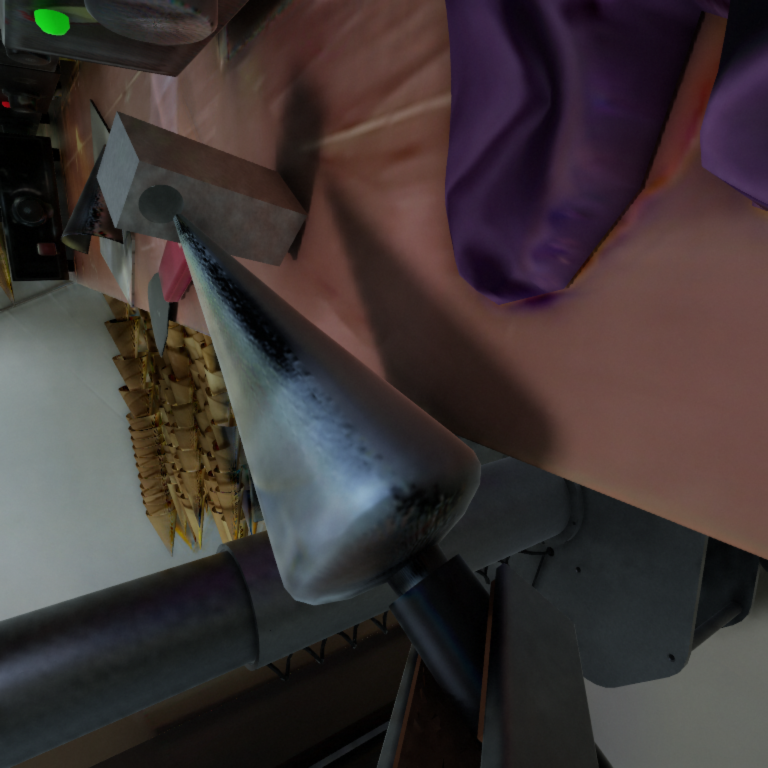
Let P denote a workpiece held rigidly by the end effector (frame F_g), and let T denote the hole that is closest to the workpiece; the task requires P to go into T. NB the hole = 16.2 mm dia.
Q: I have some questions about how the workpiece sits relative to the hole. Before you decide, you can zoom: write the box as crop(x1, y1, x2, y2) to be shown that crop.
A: crop(100, 150, 260, 310)
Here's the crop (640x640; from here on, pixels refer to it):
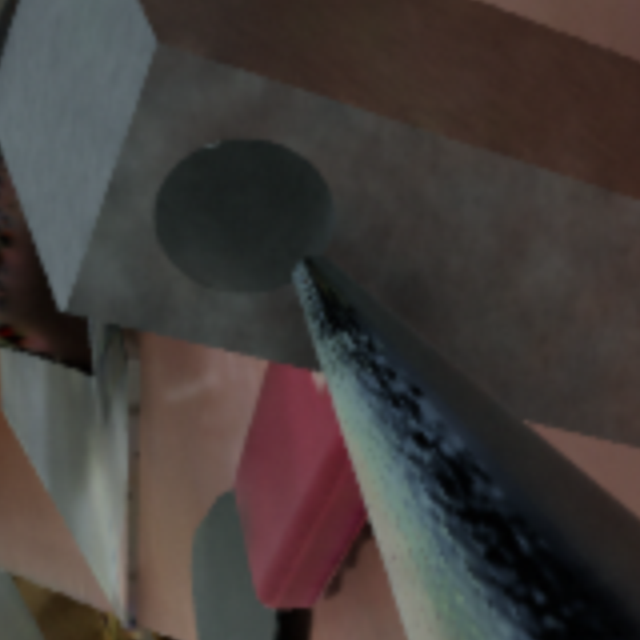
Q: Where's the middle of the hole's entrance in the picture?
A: [246, 218]
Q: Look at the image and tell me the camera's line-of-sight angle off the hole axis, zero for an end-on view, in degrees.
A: 33°
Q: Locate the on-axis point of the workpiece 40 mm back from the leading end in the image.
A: [500, 547]
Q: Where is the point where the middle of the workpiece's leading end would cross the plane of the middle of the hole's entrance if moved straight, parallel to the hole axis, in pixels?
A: [296, 241]
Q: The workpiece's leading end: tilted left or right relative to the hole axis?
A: left
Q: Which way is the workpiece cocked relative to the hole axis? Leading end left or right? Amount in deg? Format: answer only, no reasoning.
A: left, 7°
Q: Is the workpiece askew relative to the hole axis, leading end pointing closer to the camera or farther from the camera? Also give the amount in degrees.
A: closer, 10°
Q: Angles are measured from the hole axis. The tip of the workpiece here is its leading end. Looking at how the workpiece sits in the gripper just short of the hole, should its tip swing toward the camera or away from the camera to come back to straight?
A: Its tip should swing 10° away from the camera.
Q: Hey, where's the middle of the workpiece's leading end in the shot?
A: [304, 258]
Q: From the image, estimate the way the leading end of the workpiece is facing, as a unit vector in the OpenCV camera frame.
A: [-0.57, -0.75, 0.34]
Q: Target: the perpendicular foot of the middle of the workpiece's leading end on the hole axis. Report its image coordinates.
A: [254, 235]
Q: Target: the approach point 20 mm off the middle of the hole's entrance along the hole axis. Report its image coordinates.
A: [302, 340]
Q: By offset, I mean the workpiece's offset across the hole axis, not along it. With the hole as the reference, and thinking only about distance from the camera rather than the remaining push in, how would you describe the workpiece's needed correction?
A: Closer to the camera
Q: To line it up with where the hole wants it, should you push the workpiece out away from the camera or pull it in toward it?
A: Pull in
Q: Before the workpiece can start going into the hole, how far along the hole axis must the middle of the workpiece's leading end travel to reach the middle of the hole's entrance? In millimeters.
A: 2.9 mm
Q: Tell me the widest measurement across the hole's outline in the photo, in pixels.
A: 181 px
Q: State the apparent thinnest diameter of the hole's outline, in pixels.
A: 155 px
